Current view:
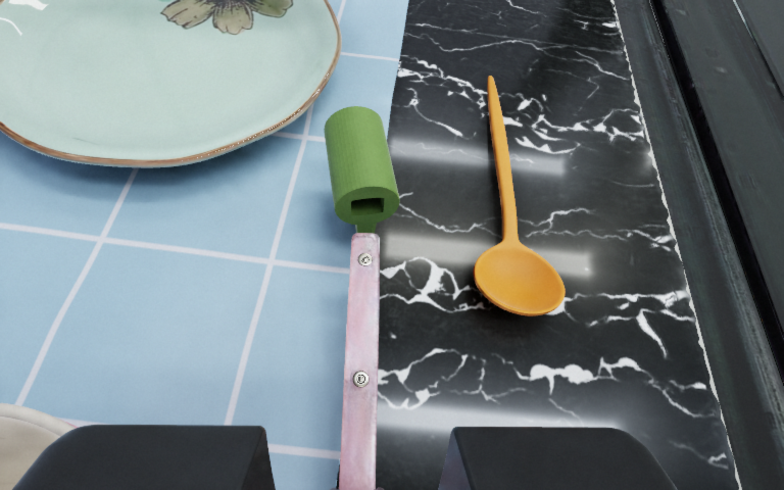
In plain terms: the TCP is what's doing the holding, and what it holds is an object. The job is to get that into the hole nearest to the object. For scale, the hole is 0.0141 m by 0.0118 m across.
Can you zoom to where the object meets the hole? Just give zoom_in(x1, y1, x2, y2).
zoom_in(260, 190, 430, 360)
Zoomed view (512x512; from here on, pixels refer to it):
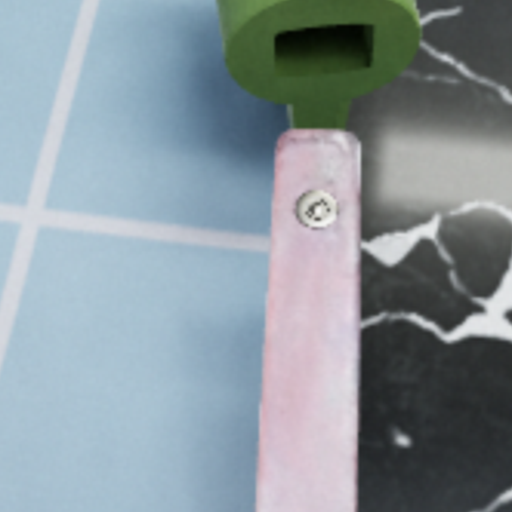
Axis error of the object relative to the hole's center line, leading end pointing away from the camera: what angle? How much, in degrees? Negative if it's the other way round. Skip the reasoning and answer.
-2
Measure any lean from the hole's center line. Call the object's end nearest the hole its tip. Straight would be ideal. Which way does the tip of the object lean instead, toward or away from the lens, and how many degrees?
Toward the lens, 2°
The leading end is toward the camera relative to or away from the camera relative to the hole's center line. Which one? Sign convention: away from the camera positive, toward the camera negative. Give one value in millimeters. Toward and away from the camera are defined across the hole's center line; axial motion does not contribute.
-0.5
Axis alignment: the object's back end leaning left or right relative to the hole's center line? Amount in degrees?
left, 10°
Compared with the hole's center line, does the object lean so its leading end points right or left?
right
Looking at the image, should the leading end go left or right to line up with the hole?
right
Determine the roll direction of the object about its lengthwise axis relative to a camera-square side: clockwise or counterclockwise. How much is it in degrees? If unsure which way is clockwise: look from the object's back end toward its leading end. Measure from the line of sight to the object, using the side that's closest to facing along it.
0°
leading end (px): (319, 141)
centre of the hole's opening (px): (324, 50)
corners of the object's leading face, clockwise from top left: (278, 124), (359, 127), (357, 158), (279, 155)
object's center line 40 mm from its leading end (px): (309, 427)
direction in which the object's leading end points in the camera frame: [0.00, -0.88, 0.47]
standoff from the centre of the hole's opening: 15.1 mm
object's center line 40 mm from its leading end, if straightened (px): (365, 417)
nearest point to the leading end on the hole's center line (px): (340, 140)
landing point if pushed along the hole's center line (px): (303, 52)
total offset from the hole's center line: 2.9 mm
